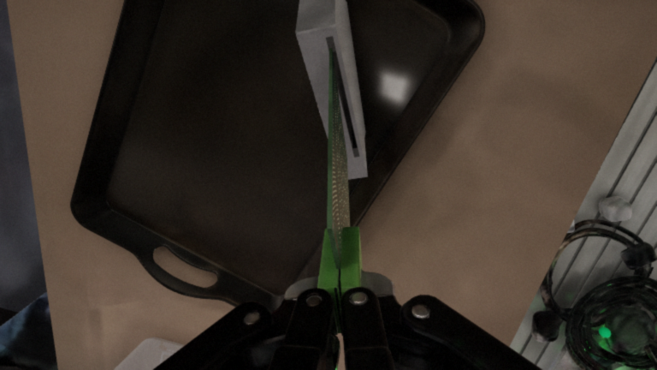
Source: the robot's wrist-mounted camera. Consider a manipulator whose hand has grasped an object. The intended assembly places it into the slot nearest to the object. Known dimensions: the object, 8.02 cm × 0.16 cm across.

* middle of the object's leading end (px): (339, 109)
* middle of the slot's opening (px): (345, 106)
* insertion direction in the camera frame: [0.01, -0.77, 0.64]
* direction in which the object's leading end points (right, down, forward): [0.01, -0.72, 0.69]
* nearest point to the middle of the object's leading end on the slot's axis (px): (345, 127)
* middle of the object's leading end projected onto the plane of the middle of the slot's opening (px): (339, 88)

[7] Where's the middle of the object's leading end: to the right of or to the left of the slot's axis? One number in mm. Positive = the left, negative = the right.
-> 3.8

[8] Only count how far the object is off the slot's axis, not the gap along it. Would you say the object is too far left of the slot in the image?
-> Yes

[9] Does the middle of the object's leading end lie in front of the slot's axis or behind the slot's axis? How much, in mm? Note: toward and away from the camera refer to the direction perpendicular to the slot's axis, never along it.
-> in front, 14.5 mm

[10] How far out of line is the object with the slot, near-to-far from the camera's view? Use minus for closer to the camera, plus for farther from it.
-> -14.5 mm

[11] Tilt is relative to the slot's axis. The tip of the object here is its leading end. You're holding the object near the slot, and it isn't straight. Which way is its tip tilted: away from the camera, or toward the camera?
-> away

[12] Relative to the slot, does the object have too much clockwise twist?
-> Yes.

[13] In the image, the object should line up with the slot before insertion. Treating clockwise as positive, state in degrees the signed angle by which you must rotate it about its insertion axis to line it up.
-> -5°
